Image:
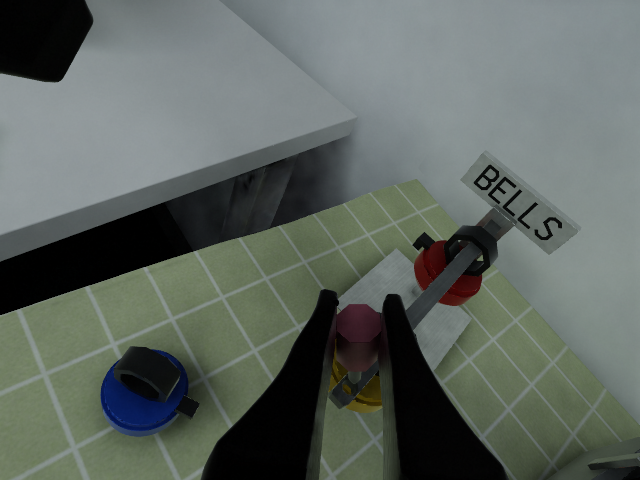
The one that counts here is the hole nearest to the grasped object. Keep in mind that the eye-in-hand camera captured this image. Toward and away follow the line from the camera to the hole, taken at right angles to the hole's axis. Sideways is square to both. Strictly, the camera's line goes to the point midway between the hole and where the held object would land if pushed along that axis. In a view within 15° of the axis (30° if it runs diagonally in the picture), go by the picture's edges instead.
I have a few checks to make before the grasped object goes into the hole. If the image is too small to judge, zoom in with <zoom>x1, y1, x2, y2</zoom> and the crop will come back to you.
<zoom>320, 330, 420, 430</zoom>
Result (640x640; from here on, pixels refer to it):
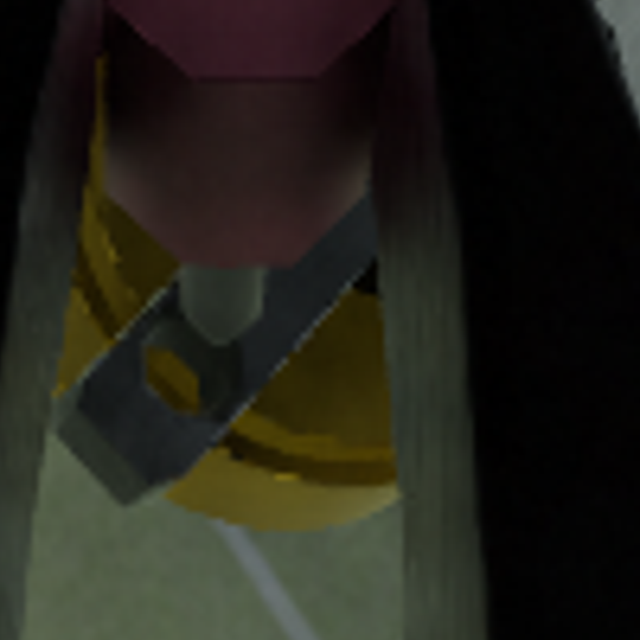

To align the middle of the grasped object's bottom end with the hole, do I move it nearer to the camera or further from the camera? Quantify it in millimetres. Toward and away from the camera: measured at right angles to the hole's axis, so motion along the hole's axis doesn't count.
0.4 mm nearer

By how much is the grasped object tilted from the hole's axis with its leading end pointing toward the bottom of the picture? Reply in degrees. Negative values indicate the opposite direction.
16.2

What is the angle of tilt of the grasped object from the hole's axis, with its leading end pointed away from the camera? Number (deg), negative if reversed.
14.0

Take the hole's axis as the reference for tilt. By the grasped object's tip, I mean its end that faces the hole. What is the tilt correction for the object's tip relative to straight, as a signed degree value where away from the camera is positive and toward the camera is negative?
-14.0°

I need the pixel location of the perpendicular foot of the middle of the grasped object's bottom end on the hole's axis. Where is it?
(218, 339)

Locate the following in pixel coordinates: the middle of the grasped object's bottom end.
(218, 330)

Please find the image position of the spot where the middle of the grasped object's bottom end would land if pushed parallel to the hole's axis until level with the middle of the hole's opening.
(191, 354)

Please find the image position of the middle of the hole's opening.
(191, 363)

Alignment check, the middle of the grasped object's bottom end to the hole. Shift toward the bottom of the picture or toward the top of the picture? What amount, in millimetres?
0.4 mm down

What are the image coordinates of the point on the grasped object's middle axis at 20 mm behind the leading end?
(229, 192)
